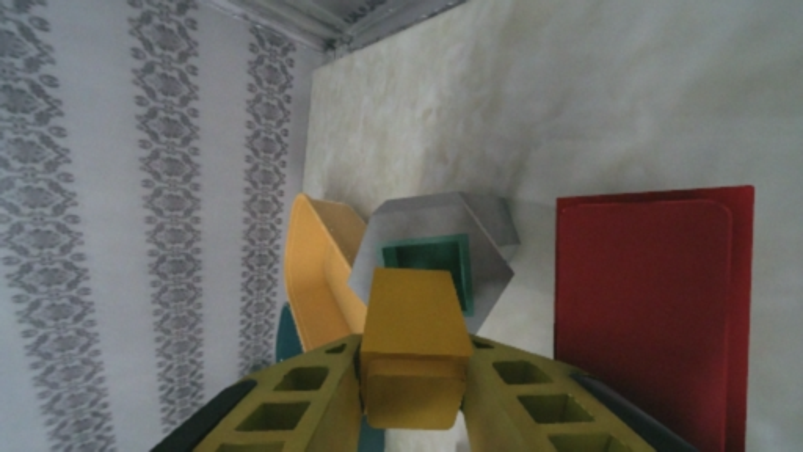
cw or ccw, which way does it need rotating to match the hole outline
ccw

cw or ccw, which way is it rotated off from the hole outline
cw

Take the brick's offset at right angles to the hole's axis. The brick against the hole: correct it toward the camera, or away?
toward the camera

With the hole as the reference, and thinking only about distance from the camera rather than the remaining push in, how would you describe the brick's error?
Further from the camera than the target

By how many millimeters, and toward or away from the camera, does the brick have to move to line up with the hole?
6.1 mm toward the camera.

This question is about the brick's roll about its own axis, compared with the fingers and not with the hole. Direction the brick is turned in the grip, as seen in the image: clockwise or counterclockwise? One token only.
clockwise

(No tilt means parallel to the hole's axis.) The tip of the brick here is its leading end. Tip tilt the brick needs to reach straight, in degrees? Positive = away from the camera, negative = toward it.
+8°

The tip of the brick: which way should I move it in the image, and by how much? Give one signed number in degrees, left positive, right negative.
-10°

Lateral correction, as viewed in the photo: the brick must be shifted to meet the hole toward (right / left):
Right

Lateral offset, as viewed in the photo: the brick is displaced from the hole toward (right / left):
Left

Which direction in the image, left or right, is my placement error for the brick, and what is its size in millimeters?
Left, 5.7 mm
